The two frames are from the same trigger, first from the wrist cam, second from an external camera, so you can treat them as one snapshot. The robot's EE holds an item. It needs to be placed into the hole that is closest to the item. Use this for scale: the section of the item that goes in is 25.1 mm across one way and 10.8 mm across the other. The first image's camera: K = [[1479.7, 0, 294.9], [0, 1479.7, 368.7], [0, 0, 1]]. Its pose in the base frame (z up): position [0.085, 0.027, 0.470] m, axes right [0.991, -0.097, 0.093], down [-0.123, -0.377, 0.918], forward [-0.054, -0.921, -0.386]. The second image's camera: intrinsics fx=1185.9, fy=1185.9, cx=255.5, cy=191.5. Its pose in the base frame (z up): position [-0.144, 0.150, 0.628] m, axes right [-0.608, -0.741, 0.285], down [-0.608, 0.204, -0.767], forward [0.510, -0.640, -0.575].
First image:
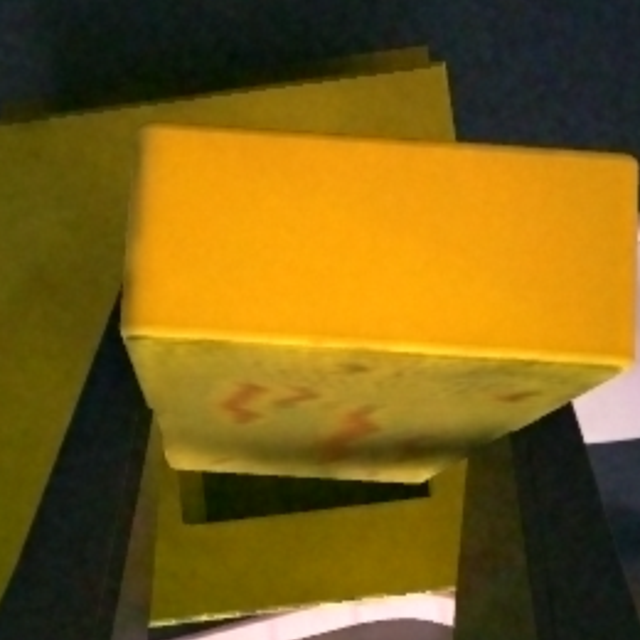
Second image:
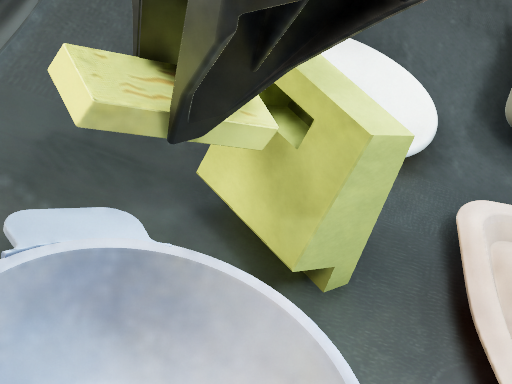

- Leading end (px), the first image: [298, 422]
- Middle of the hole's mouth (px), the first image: [301, 452]
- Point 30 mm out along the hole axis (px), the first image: [277, 414]
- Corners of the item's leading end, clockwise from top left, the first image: [175, 360], [426, 376], [422, 484], [168, 469]
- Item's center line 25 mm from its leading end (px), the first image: [315, 387]
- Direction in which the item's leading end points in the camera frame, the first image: [-0.05, 0.15, 0.99]
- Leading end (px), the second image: [255, 114]
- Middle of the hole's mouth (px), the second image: [281, 112]
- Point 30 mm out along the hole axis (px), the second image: [221, 110]
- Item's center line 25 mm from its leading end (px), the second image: [199, 105]
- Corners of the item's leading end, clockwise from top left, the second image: [247, 77], [280, 128], [262, 151], [230, 99]
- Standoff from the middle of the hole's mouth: 12 mm
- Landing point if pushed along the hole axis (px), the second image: [277, 114]
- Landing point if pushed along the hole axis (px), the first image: [306, 436]

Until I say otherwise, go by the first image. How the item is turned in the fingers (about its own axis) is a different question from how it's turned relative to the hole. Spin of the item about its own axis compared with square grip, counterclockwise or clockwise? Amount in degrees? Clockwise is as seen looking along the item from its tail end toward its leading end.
1° counterclockwise

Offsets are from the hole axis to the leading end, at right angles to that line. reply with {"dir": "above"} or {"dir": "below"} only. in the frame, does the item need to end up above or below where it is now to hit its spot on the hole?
{"dir": "below"}

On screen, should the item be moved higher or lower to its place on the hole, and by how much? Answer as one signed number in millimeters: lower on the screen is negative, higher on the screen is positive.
-2 mm

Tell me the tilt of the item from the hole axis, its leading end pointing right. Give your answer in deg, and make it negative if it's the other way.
-7

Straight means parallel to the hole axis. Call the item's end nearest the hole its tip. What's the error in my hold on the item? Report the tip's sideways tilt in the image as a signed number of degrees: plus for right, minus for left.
-7°

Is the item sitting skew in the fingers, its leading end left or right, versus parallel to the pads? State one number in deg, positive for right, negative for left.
0

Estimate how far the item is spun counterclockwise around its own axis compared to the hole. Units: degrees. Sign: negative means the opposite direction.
-10

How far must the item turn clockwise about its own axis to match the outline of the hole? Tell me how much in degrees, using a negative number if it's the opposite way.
-10

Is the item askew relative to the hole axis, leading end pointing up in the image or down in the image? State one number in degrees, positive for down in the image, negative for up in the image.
-1

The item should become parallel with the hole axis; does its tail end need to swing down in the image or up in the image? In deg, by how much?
1° up
